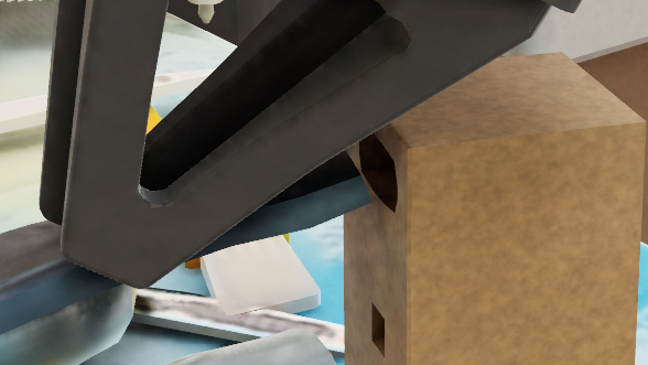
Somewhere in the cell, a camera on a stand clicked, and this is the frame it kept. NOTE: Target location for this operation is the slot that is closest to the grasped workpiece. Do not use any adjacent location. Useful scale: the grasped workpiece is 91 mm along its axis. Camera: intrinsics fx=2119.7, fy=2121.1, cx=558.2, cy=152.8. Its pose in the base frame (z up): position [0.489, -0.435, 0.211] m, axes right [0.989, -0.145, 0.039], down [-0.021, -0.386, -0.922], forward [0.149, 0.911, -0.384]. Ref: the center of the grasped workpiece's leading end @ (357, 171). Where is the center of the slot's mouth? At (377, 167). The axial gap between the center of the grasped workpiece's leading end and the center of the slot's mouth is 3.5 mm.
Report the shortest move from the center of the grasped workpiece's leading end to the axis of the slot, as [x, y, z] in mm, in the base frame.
[-0.1, 0.4, 0.1]
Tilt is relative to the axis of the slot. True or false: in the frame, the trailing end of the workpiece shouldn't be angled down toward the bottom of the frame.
True
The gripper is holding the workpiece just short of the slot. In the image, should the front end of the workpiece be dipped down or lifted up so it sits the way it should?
down
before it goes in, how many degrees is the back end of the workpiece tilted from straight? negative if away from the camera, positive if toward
-13°
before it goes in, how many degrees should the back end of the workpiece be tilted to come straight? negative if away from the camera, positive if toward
+13°
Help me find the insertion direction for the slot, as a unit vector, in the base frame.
[0.97, 0.23, 0.00]
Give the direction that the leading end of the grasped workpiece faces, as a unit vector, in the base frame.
[0.93, 0.14, 0.34]
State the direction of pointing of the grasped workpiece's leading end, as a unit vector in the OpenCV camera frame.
[0.91, -0.39, 0.13]
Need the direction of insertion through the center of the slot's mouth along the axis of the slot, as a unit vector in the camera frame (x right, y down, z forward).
[0.93, -0.11, 0.35]
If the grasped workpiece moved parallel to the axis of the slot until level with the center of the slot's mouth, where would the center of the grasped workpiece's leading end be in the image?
(378, 168)
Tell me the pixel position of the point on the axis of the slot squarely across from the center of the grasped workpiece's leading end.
(356, 170)
